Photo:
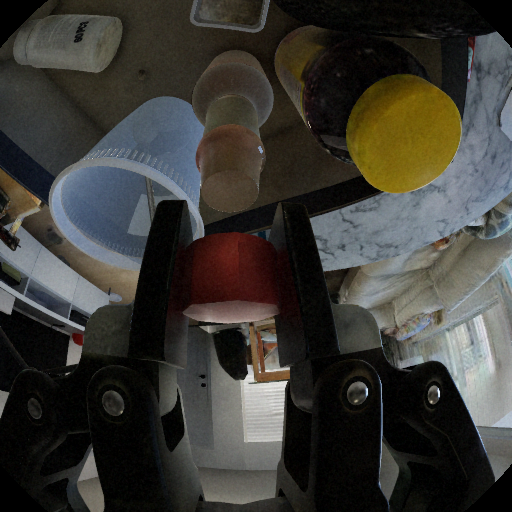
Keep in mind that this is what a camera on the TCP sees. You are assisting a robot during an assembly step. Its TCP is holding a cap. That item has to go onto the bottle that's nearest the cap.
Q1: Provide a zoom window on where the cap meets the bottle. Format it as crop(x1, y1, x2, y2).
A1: crop(130, 130, 350, 350)
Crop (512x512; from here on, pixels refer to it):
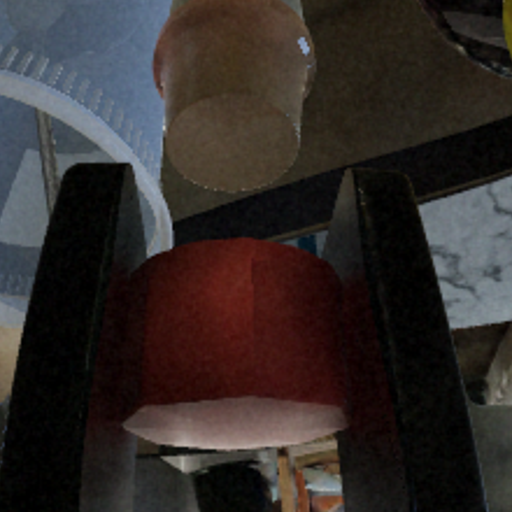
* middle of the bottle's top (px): (232, 146)
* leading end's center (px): (233, 298)
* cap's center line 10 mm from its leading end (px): (235, 385)
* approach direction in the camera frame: [-0.06, -0.85, 0.53]
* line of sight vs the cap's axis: 63°
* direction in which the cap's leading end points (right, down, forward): [-0.06, -0.89, 0.45]
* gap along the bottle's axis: 22.7 mm
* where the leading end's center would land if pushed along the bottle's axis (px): (234, 156)
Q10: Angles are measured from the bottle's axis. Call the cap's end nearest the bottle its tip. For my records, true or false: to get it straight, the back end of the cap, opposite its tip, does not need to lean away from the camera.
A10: True
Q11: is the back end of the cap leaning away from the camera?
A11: yes
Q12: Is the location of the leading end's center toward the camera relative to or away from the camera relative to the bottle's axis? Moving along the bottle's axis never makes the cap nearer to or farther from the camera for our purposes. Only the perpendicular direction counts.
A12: away
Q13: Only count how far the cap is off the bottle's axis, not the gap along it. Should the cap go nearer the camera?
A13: Yes
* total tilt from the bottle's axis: 5°
